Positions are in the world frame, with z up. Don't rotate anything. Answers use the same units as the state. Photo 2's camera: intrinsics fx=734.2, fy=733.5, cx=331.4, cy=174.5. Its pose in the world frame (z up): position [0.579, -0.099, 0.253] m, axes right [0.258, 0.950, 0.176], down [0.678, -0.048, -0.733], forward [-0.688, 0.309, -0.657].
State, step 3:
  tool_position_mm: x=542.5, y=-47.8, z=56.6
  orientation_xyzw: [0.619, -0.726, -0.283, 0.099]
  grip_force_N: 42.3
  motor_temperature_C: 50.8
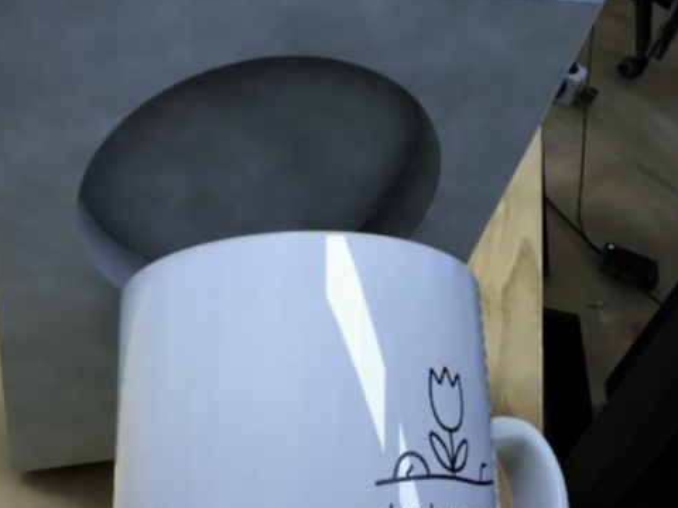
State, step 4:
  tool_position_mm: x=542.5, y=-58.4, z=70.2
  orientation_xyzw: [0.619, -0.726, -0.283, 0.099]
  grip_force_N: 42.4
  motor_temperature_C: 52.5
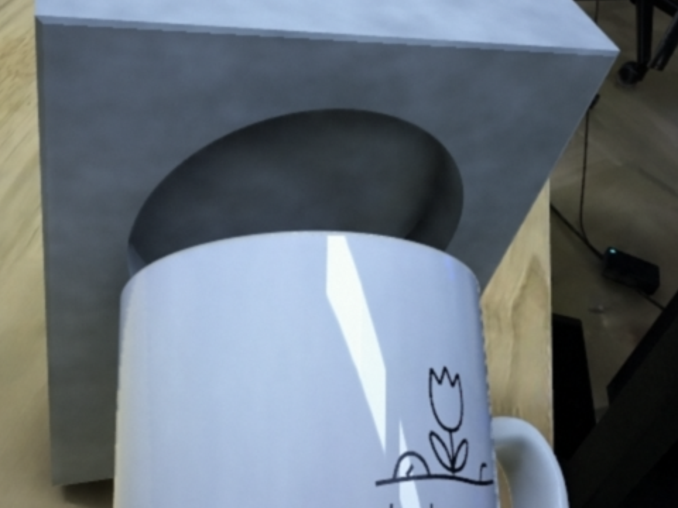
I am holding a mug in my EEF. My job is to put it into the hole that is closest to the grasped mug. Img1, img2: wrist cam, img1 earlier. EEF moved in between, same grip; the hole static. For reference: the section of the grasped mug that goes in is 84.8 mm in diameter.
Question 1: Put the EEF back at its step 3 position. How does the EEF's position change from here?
x=0.0, y=10.6, z=-13.6
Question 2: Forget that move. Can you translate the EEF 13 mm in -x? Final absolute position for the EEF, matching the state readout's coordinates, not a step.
x=529.5, y=-58.4, z=70.2
